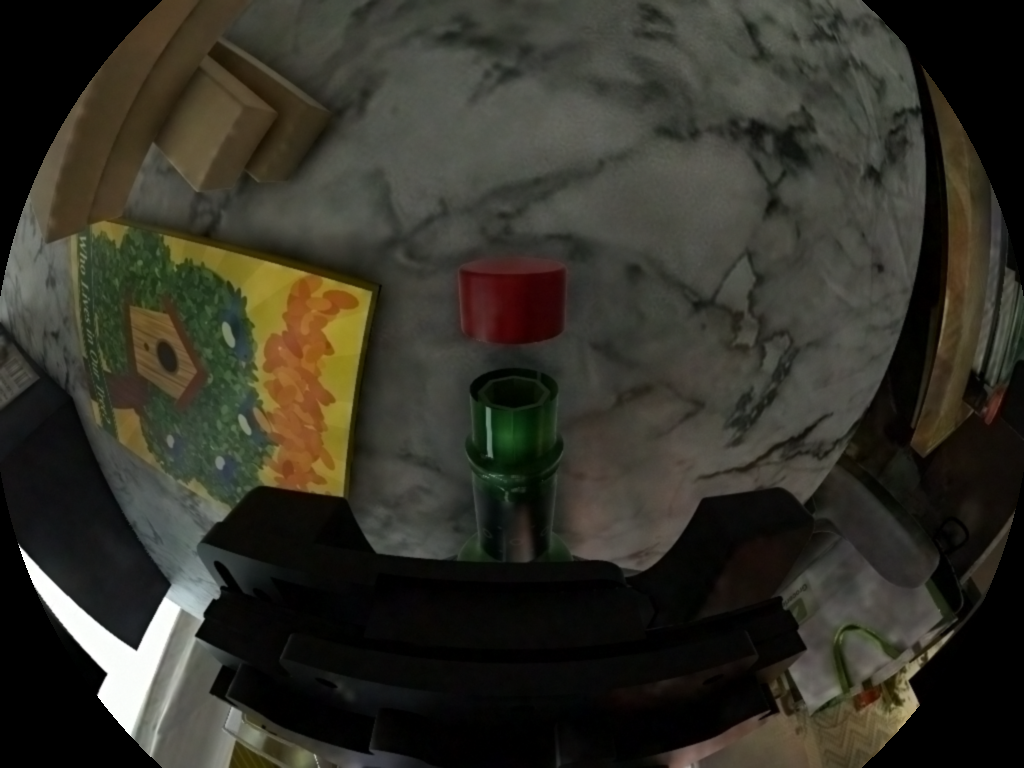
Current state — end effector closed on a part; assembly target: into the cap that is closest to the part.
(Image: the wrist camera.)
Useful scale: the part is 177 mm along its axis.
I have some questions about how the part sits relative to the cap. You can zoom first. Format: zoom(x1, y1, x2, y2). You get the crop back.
zoom(290, 220, 720, 650)
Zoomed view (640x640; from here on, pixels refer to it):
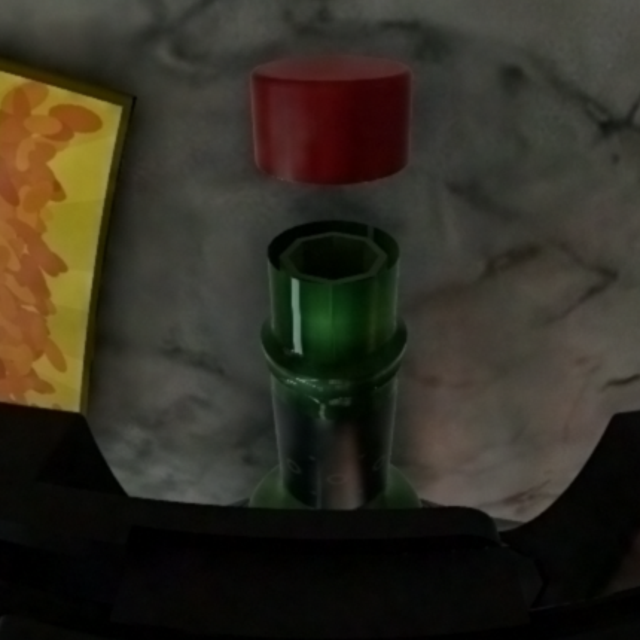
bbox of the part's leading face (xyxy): [267, 220, 399, 284]

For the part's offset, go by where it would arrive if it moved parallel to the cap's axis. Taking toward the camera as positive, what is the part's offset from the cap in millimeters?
-2 mm

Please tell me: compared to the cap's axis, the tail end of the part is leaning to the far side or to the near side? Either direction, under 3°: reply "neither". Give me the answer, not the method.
neither
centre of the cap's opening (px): (332, 156)
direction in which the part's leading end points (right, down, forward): [-0.01, -0.88, -0.47]
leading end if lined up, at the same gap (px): (333, 253)
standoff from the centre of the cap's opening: 17 mm
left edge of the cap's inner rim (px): (258, 157)
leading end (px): (333, 248)
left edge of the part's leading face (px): (267, 249)
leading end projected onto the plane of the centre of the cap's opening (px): (332, 152)

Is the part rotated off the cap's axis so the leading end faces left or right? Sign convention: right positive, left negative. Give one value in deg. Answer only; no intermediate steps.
0
